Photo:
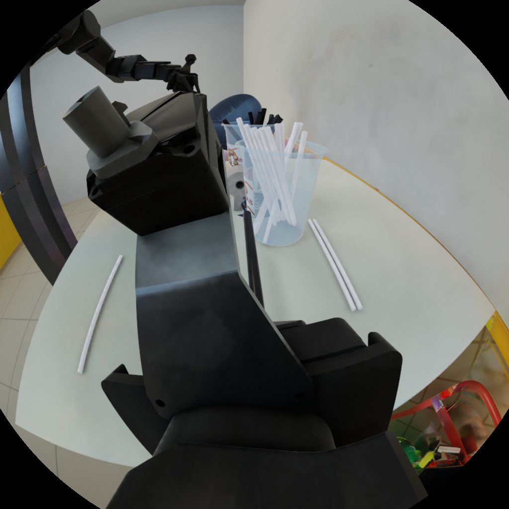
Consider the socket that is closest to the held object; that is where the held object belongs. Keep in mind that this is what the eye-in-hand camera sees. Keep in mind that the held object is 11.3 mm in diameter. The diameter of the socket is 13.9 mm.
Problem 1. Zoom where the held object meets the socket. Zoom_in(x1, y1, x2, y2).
zoom_in(200, 160, 300, 260)
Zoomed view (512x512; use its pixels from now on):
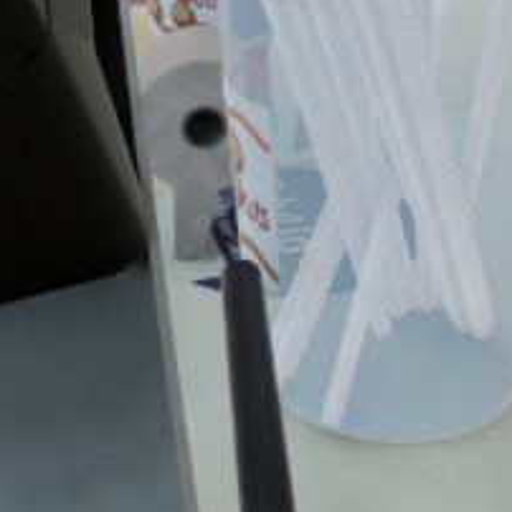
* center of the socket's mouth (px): (204, 128)
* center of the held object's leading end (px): (241, 277)
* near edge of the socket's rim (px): (202, 110)
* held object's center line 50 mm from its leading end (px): (253, 382)
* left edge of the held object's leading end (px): (220, 280)
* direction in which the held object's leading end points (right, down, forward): [-0.08, -0.65, 0.75]
